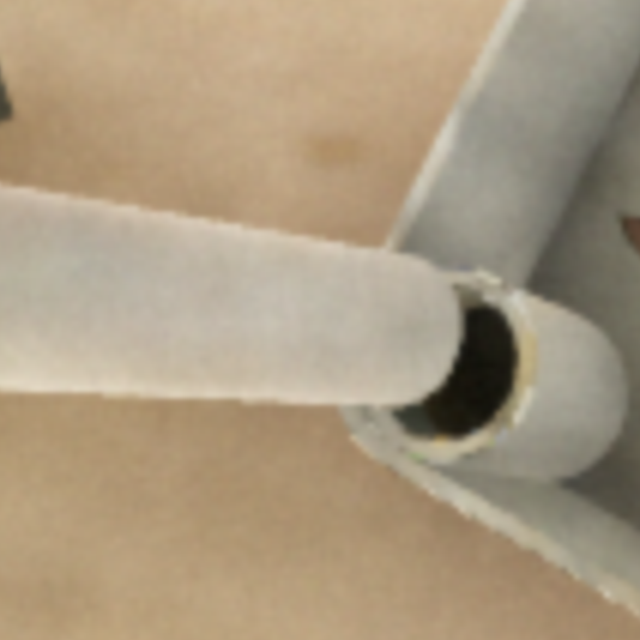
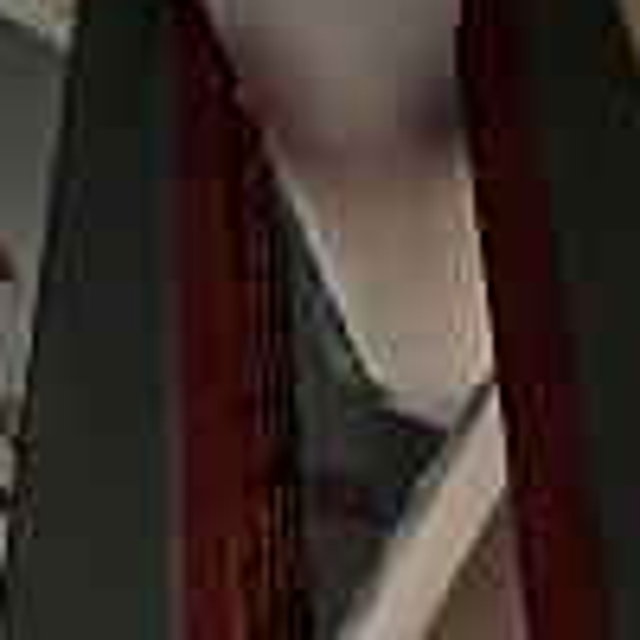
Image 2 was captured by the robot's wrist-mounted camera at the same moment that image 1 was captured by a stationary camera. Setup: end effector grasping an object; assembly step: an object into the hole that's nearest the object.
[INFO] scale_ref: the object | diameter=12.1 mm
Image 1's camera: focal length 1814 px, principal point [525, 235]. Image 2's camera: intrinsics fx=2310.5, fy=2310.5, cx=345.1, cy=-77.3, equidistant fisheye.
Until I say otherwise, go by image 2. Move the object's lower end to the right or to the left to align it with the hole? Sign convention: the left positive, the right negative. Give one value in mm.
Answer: +2.5

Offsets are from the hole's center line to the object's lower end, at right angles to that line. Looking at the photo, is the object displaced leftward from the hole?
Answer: No

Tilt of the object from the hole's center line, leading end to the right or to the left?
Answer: left

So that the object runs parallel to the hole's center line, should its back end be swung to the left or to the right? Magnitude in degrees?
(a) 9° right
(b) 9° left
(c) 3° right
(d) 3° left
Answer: b

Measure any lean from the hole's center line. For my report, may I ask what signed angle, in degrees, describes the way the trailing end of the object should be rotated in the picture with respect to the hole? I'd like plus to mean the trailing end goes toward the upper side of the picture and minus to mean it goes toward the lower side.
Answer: -4°

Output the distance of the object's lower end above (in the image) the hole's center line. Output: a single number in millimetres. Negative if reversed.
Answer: -2.4
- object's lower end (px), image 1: [399, 330]
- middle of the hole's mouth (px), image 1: [443, 363]
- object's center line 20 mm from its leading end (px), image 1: [244, 313]
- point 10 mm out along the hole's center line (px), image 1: [392, 346]
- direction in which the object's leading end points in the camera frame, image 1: [0.49, 0.11, 0.86]
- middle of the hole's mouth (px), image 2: [407, 306]
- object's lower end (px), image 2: [429, 329]
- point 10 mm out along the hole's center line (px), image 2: [379, 288]
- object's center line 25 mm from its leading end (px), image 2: [408, 255]
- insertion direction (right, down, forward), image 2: [0.25, 0.30, 0.92]
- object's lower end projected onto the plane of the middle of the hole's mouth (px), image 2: [437, 334]
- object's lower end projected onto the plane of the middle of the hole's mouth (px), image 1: [415, 335]

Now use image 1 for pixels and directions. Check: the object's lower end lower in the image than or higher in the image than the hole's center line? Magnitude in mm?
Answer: 1.4 mm higher

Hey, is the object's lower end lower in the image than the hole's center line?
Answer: no
